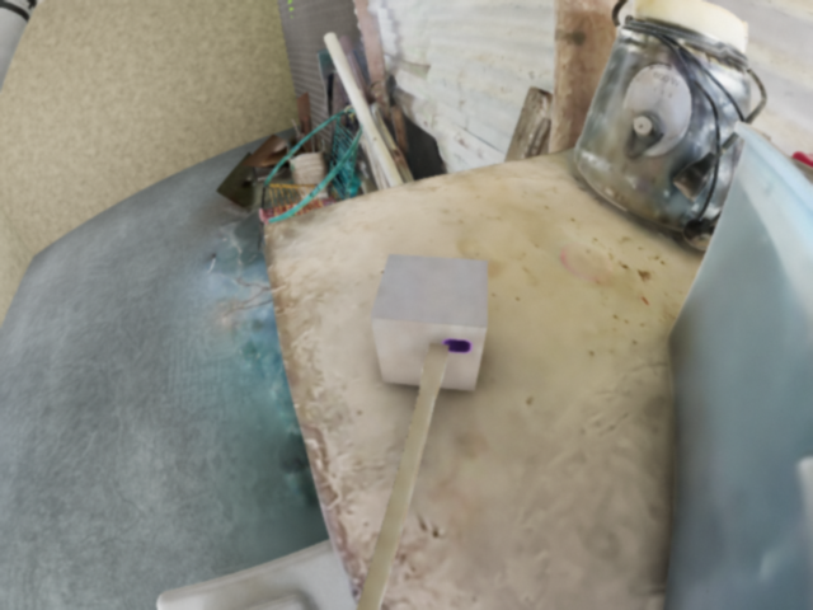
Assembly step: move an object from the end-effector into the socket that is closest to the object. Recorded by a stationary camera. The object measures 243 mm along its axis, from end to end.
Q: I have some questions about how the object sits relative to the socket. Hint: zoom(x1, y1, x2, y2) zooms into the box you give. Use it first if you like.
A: zoom(370, 290, 500, 420)
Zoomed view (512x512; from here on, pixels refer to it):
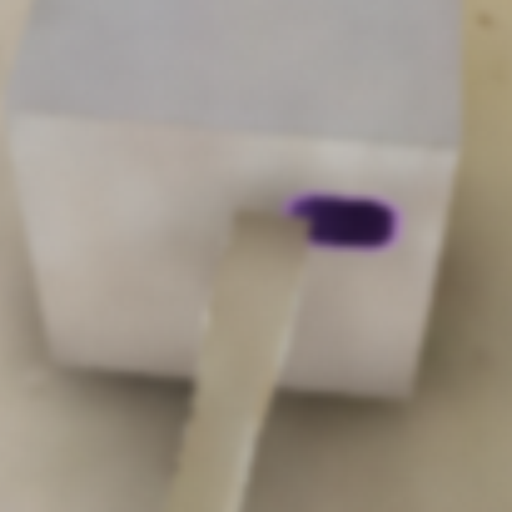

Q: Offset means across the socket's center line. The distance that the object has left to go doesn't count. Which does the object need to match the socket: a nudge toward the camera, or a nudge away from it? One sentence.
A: It needs a nudge away from the camera.

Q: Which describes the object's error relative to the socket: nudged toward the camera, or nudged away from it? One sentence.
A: It's nudged toward the camera.

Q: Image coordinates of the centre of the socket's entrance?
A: [342, 222]

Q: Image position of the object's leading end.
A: [273, 216]

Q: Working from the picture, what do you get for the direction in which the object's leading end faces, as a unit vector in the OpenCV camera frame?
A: [0.24, -0.69, 0.68]

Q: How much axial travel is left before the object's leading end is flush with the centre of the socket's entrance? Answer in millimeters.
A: 1.6 mm

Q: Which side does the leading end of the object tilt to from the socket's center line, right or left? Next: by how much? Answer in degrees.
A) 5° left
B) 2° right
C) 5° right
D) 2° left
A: C

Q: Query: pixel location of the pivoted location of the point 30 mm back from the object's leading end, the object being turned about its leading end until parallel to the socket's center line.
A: [239, 484]

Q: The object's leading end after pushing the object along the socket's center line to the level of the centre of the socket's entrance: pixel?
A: [275, 203]

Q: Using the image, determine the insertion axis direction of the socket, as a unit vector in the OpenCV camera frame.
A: [0.16, -0.73, 0.67]

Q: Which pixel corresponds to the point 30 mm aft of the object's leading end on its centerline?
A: [211, 474]

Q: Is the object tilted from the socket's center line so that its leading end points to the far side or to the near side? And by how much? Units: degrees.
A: Far side, 2°
